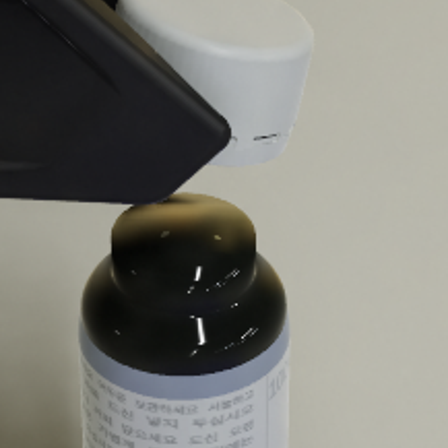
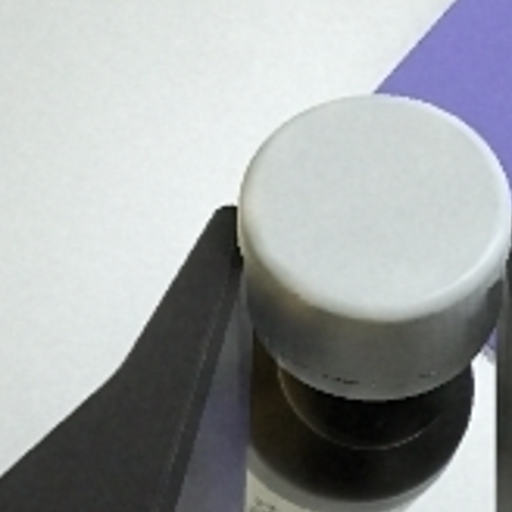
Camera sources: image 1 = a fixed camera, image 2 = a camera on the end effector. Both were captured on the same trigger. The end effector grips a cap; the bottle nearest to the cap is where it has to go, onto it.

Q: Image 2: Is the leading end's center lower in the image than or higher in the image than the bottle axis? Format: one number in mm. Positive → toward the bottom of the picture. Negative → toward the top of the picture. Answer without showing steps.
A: -0.8

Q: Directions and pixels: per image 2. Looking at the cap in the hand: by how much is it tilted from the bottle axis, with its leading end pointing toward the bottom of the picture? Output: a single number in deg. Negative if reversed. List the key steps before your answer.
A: Leading end at (373, 289)
10 mm back along its center line: (374, 223)
If it were straight, that would be at (401, 248)
The difference has a component of 25.0 px toward the top of the picture
At about 11.99 px/mm, that's 25.0 / 11.99 = 2.1 mm
Its rear end leans asin(2.1 / 10) = 12° that way, so its leading end points toward the bottom of the picture
Answer: 12

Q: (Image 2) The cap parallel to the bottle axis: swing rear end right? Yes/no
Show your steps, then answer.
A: Leading end at (373, 289)
10 mm back along its center line: (374, 223)
If it were straight, that would be at (401, 248)
The difference has a component of 25.5 px left
At about 12.5 px/mm, that's 25.5 / 12.5 = 2.0 mm
Its rear end leans asin(2.0 / 10) = 12° that way, so its leading end points right
Answer: Yes

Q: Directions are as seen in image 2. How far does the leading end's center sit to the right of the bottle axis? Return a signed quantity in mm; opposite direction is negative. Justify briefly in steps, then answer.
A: Leading end at (373, 289), bottle at (376, 348)
Gap along the axis ≈ 13.2 mm
Pushed straight on, it lands at (339, 337)
Its miss has a component of 36.3 px left
Scale that way ≈ 11.1 px/mm
Offset = 36.3 / 11.1 = 3.3 mm
Answer: -3.3
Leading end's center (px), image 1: (192, 121)
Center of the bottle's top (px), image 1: (183, 235)
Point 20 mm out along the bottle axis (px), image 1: (181, 86)
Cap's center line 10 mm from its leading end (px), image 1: (213, 39)
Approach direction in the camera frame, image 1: [-0.09, 0.77, 0.63]
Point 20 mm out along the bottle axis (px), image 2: (432, 273)
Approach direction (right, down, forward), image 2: [-0.19, 0.35, 0.92]
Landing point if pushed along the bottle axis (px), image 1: (193, 218)

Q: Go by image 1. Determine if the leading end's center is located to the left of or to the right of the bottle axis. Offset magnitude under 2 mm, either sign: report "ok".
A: ok
